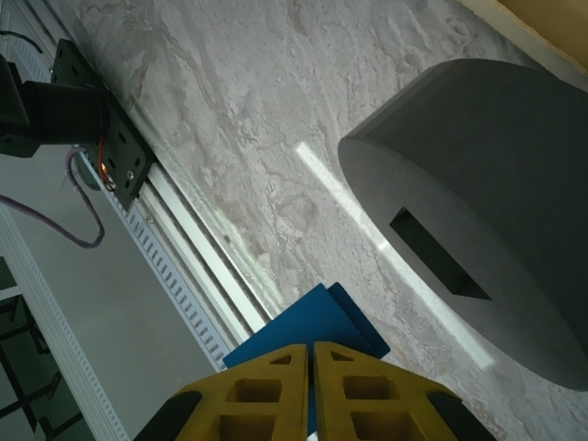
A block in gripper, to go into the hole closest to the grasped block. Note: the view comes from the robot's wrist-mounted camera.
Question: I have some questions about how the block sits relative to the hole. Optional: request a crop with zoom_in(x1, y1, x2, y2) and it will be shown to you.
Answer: zoom_in(260, 110, 530, 380)
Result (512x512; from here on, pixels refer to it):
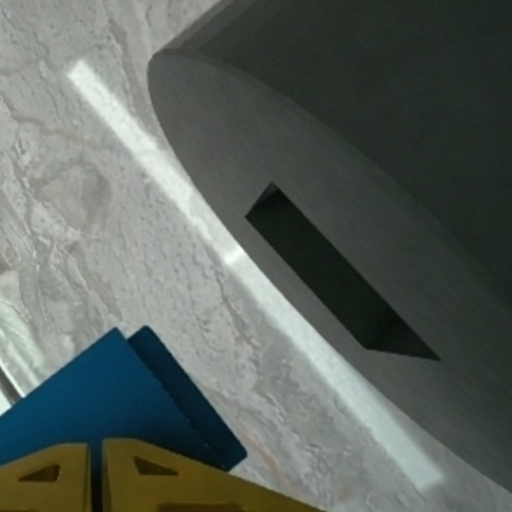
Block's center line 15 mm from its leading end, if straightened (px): (126, 436)
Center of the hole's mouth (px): (323, 274)
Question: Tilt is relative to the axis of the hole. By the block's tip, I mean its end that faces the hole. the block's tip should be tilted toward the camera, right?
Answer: yes
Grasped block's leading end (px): (189, 385)
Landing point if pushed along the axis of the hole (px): (325, 273)
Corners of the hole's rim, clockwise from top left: (272, 180), (442, 361), (364, 349), (243, 216)
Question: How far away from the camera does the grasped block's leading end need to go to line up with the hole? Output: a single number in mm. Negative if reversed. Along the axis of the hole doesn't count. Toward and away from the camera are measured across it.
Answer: +1.5
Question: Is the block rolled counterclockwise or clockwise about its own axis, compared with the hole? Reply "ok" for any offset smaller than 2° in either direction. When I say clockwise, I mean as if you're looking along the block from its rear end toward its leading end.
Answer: ok
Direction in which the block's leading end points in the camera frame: [0.80, -0.60, 0.08]
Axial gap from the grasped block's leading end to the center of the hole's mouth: 32.2 mm
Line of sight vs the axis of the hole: 77°
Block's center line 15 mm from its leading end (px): (125, 436)
